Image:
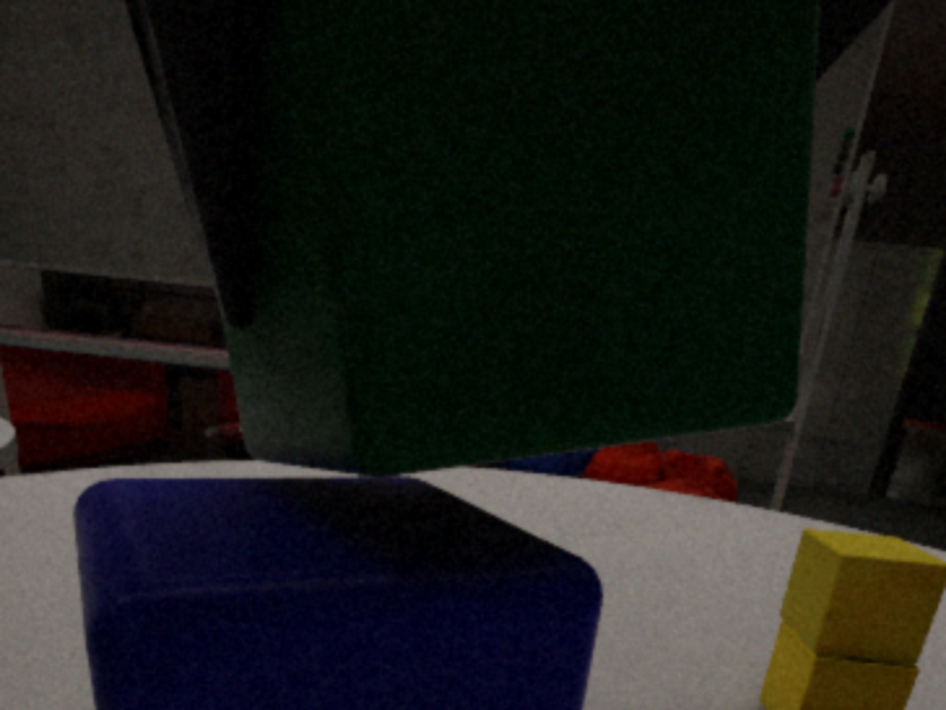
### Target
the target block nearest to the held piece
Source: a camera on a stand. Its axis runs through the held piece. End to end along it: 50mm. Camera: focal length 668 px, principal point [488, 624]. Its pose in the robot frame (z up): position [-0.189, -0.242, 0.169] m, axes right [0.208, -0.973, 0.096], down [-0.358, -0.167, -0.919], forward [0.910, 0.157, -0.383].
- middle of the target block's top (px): [322, 513]
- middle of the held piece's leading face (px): [491, 445]
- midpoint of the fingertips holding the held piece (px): [438, 288]
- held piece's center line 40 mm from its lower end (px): [458, 46]
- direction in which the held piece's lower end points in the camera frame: [0.09, 0.95, 0.31]
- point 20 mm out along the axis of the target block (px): [322, 325]
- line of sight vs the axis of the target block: 76 degrees
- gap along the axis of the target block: 8.6 mm
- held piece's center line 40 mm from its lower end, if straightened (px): [530, 32]
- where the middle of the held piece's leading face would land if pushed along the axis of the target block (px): [484, 514]
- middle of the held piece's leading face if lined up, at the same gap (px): [322, 437]
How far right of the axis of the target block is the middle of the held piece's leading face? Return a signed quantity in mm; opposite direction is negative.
19.5
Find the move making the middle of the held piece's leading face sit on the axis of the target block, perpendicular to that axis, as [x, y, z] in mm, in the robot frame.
[-10.8, 17.0, 0.0]
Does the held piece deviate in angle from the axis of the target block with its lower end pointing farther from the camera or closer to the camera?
closer
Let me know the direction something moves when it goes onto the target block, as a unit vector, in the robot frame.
[0.00, 0.00, -1.00]
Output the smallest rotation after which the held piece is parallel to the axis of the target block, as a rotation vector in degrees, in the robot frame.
[11, -2, 0]
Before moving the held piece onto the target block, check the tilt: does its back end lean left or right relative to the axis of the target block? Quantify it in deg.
left, 10 degrees
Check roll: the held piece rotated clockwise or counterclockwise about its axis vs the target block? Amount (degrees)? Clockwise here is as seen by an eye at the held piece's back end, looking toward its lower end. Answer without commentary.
clockwise, 1 degree
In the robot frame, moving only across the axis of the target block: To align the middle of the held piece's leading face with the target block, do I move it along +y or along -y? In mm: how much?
+y, 17.0 mm
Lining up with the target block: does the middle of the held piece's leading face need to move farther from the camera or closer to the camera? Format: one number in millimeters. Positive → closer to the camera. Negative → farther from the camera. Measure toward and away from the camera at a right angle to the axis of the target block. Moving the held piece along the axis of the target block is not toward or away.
5.1
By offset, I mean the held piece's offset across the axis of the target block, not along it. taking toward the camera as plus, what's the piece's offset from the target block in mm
-5.1 mm
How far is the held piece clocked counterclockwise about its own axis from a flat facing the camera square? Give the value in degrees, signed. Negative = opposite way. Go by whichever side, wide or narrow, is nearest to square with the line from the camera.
29
